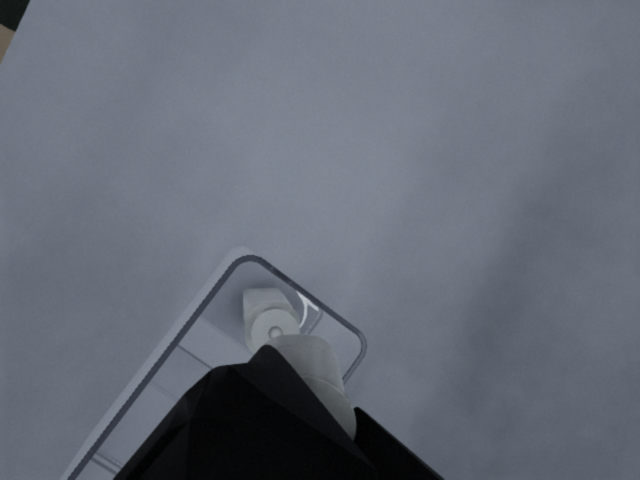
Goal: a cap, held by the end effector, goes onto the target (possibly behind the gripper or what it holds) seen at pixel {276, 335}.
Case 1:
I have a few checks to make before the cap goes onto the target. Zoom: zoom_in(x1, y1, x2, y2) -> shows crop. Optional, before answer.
zoom_in(230, 280, 380, 430)
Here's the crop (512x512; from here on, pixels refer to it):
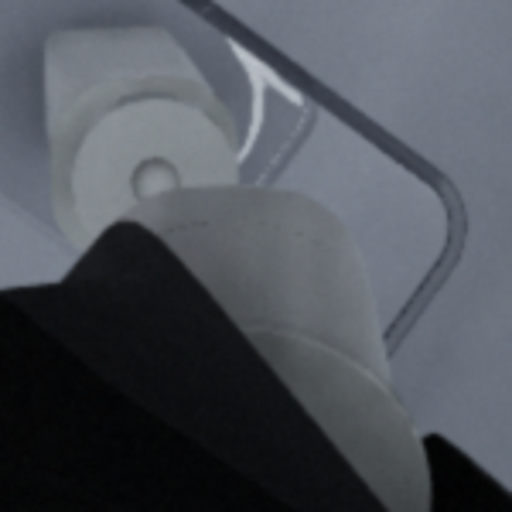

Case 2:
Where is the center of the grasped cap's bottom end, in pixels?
(226, 312)

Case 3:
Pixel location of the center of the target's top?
(157, 188)

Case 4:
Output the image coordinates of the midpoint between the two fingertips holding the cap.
(237, 396)

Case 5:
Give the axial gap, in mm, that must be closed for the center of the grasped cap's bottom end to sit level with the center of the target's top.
Can't tell exactly when looking along the axis: about 41 to 61 mm. A side view would settle it.

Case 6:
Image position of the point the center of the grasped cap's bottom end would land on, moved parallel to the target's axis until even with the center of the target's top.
(158, 173)

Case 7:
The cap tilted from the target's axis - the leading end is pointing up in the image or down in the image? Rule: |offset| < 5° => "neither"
up

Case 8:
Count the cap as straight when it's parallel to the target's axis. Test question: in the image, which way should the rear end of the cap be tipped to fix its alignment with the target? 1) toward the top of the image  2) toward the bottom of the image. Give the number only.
1

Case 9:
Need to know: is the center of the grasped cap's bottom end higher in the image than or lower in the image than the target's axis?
higher

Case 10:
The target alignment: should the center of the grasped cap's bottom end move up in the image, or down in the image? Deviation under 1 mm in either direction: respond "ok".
down

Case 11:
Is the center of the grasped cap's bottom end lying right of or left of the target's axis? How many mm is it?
right, 0.1 mm

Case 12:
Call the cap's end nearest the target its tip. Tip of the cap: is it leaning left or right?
Right.

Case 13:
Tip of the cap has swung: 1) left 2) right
2
